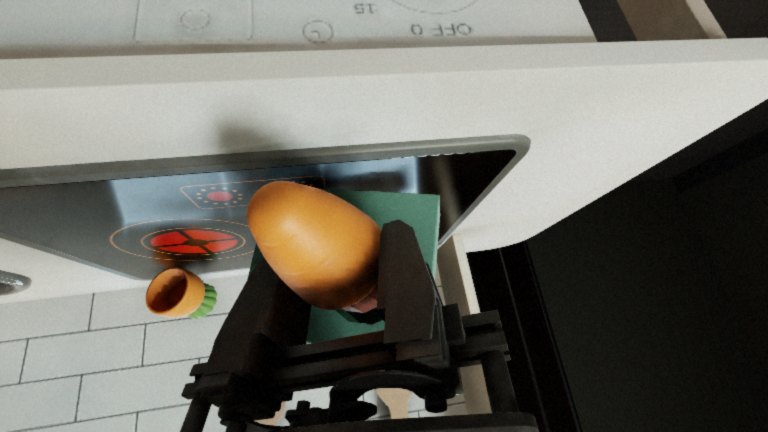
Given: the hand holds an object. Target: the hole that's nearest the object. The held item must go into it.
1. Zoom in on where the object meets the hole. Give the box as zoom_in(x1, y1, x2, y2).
zoom_in(280, 140, 510, 370)
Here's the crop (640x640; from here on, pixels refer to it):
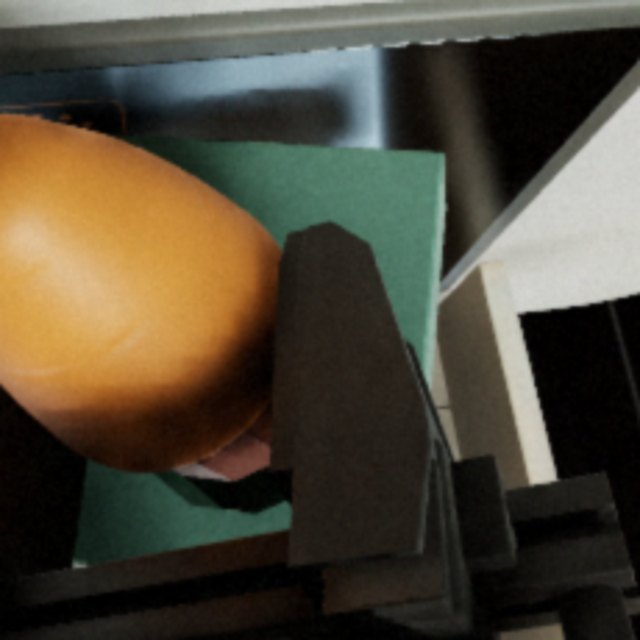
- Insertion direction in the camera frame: [0.16, 0.31, 0.94]

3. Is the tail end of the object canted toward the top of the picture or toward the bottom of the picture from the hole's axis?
Up

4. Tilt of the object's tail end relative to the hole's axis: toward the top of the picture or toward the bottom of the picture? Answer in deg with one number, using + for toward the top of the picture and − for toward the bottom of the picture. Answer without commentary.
8
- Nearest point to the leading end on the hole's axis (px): (236, 380)
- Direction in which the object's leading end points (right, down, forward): [0.31, 0.43, 0.85]

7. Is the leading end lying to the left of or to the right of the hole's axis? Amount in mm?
Left, 1.3 mm
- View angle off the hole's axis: 15°
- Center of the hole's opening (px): (240, 383)
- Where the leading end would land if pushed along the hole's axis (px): (232, 376)
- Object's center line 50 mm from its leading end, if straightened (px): (117, 297)
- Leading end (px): (228, 373)

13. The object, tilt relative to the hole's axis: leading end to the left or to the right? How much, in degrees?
Right, 9°

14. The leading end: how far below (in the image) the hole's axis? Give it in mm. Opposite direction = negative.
-1.1

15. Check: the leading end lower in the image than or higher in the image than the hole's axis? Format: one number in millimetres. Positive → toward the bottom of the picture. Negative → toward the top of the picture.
-1.1
